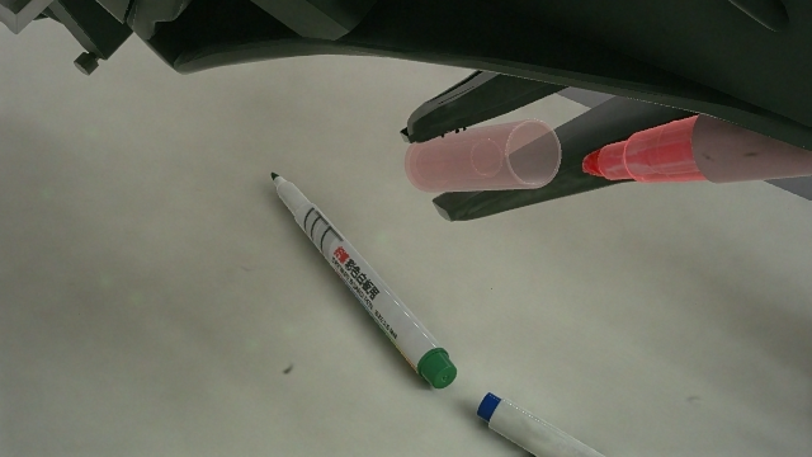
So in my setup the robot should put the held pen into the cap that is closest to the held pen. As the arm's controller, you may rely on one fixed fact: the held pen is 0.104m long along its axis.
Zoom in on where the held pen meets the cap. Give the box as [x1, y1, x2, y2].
[460, 0, 760, 300]
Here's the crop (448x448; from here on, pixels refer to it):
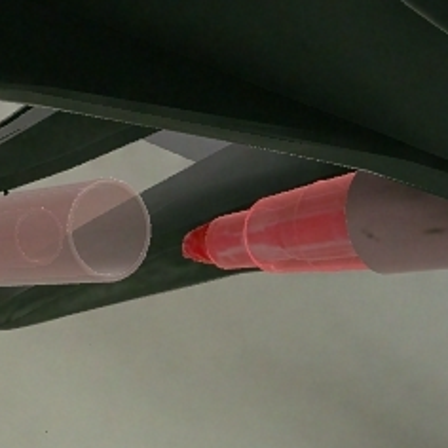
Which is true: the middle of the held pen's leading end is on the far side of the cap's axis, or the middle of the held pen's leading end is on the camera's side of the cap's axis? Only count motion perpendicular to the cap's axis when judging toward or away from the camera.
Far side
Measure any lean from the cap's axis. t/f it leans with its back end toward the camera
false
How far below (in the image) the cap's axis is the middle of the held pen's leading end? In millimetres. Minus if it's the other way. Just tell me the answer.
2.7
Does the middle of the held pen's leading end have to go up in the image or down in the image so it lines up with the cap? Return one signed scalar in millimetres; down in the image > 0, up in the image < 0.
-2.7
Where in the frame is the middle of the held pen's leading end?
(184, 246)
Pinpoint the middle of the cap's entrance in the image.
(109, 229)
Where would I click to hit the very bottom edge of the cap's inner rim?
(112, 274)
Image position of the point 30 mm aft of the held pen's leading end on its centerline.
(415, 209)
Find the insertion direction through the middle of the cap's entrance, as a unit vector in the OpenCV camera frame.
[-0.43, -0.04, 0.90]
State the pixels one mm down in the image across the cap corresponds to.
8.3
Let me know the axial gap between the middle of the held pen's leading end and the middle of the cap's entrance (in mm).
4.9 mm
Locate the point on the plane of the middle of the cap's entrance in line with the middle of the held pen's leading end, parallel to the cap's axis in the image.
(158, 248)
